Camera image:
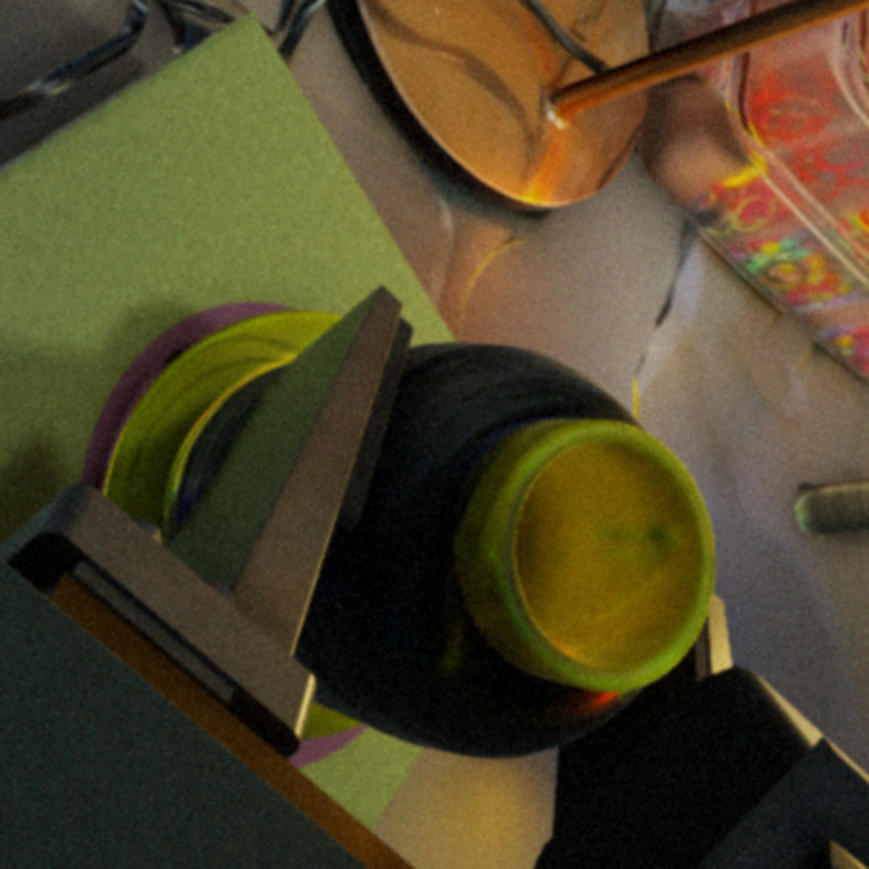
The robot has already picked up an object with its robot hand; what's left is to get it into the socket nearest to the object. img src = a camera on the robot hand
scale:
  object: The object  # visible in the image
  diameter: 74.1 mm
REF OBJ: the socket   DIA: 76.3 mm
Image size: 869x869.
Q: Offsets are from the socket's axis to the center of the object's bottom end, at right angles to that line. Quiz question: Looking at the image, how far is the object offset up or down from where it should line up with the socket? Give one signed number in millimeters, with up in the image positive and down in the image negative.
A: +0.7 mm
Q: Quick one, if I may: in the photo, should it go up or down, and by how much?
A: Down, 0.7 mm
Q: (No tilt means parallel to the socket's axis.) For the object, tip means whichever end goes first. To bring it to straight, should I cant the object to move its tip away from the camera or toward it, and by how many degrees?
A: Tip toward the camera, 19°
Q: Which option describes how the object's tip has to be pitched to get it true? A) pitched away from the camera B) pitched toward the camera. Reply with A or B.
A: B
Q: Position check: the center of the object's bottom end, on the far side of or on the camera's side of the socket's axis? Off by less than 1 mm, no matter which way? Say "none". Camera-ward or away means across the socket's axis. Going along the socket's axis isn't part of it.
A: camera's side
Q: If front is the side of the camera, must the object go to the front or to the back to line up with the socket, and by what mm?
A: To the back, 3.1 mm.
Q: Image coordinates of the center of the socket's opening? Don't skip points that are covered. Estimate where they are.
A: (275, 523)
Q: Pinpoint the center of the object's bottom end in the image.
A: (304, 516)
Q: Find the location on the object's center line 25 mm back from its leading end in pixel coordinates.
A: (358, 521)
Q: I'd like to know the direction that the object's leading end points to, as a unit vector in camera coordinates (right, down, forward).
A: [-0.38, 0.22, 0.90]
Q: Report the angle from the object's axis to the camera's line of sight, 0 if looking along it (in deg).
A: 21
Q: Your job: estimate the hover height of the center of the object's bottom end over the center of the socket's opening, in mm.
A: 12.6
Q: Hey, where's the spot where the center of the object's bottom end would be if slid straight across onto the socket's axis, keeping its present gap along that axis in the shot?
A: (318, 518)
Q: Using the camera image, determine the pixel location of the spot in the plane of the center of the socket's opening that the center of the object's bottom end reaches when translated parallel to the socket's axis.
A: (262, 521)
